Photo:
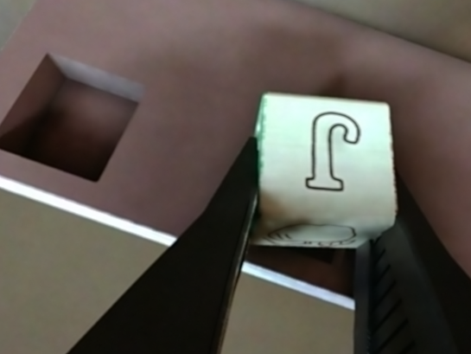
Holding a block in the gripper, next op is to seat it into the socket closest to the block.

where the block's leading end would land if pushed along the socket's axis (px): [303, 194]
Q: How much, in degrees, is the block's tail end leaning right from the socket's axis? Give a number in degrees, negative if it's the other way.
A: 3.0
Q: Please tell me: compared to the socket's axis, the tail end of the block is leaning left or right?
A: right
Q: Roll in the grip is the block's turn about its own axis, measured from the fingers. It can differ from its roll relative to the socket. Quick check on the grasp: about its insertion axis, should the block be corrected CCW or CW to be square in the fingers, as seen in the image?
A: CW
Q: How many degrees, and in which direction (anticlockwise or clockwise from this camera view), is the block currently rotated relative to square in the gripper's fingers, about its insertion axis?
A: 7.4°, anticlockwise
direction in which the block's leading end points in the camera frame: [-0.20, 0.45, 0.87]
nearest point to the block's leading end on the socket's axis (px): [305, 192]
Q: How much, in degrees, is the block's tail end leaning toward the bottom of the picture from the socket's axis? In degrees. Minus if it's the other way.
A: -4.0
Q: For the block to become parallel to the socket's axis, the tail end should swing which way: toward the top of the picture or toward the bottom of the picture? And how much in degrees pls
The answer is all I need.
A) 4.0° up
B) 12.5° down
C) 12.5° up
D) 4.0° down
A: D
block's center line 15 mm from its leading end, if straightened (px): [313, 178]
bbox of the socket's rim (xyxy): [231, 128, 369, 267]
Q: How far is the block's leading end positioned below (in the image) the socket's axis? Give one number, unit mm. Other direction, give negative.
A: -0.1
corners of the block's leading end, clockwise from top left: [253, 137], [356, 145], [361, 249], [246, 245]
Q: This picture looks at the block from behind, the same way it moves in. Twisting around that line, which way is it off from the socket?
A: Counterclockwise.
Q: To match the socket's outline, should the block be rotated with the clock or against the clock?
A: with
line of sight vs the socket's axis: 13.7°
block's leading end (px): [305, 191]
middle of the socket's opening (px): [303, 195]
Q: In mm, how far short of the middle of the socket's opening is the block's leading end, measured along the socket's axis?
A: Hard to tell from nearly end-on: roughly 0 to 12 mm. A side view would help.
